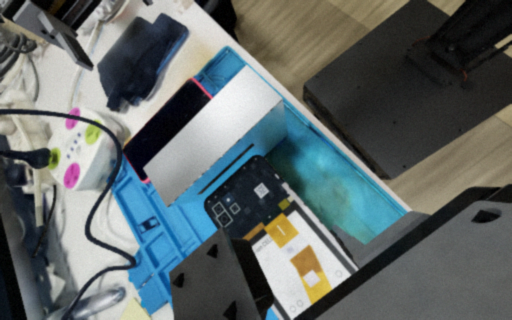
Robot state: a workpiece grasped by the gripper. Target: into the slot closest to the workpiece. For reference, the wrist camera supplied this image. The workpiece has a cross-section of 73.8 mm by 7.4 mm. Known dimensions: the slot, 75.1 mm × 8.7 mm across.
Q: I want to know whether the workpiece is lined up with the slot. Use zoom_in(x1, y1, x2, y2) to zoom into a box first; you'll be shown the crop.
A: zoom_in(130, 90, 360, 320)
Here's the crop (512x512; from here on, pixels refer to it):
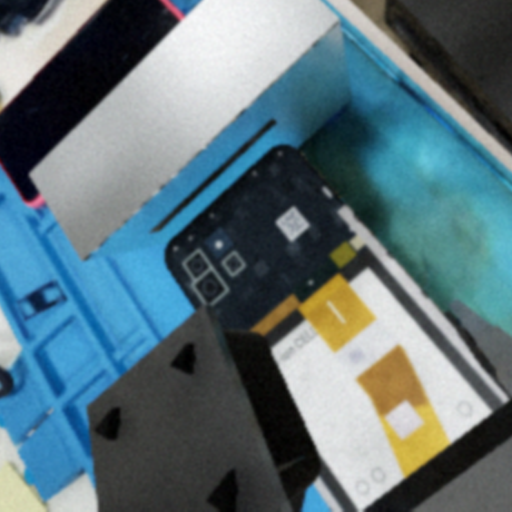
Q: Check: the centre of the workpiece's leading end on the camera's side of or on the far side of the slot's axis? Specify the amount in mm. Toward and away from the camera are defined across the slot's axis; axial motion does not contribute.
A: Unclear from this view: somewhere between 9.0 mm to the camera's side and 4.0 mm to the far side. I'd look again from closer, or from another side.
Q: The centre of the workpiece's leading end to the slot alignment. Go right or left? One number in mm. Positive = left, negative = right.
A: -1.6
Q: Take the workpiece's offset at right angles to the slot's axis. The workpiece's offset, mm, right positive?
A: -1.6 mm
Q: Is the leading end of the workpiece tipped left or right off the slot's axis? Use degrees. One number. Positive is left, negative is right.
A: 0
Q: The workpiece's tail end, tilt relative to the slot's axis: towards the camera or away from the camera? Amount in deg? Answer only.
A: 0°
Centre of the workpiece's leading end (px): [222, 195]
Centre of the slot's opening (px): [212, 177]
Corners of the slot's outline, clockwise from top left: [147, 233], [272, 117], [277, 122], [159, 231]
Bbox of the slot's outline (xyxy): [147, 117, 277, 233]
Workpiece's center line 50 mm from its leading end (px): [298, 294]
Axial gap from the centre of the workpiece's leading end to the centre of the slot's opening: 10.5 mm
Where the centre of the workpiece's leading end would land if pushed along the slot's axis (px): [207, 176]
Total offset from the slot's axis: 5.2 mm
